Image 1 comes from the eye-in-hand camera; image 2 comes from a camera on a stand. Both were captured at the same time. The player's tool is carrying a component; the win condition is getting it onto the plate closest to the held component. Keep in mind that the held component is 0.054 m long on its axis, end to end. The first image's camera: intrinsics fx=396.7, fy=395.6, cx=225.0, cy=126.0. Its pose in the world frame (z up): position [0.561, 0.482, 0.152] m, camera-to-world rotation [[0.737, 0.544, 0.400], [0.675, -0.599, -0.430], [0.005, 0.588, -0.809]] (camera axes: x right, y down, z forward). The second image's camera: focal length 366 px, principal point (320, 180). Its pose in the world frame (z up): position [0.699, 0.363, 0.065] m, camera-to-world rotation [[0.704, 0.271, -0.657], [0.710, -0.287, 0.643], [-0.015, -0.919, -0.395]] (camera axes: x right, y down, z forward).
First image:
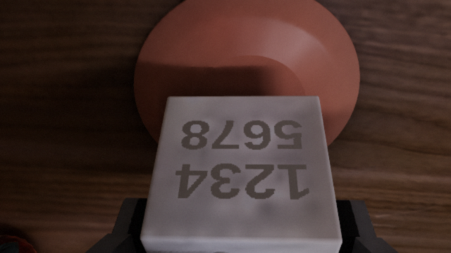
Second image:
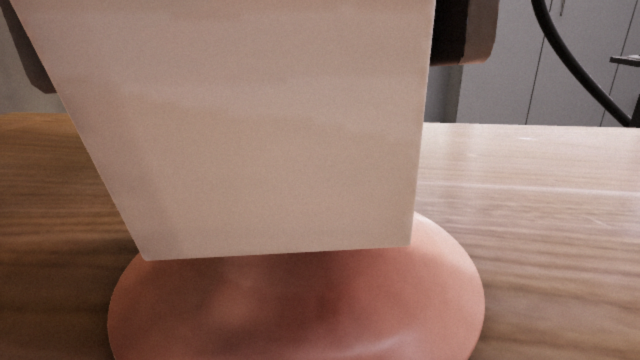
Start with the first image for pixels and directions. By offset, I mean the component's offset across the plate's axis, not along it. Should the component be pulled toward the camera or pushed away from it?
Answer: pulled

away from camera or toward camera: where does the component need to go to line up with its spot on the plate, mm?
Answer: toward camera, 3.7 mm

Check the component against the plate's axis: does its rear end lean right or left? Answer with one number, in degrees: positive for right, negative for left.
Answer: -3.8

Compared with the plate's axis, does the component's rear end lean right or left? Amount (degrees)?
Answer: 3.8° left

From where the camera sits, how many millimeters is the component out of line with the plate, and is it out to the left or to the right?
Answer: 2.7 mm, to the left

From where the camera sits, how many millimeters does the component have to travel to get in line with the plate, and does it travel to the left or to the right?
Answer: 2.7 mm, to the right

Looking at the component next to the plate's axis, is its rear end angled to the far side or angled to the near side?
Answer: far side

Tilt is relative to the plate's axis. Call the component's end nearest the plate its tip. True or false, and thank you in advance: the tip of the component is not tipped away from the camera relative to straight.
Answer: True

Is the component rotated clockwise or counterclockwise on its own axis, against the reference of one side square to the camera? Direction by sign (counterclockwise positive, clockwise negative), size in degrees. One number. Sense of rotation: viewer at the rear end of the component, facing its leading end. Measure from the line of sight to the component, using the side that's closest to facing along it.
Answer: 1.4
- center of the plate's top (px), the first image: (247, 108)
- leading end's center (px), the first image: (243, 142)
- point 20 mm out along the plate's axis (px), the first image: (250, 137)
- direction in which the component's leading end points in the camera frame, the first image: [0.04, -0.75, 0.66]
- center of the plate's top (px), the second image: (298, 232)
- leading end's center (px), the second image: (285, 177)
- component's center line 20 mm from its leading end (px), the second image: (273, 103)
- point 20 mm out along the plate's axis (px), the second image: (295, 165)
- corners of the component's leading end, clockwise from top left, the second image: (207, 134), (375, 122), (411, 248), (142, 263)
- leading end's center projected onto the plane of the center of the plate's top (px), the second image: (288, 239)
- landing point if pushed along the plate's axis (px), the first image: (241, 116)
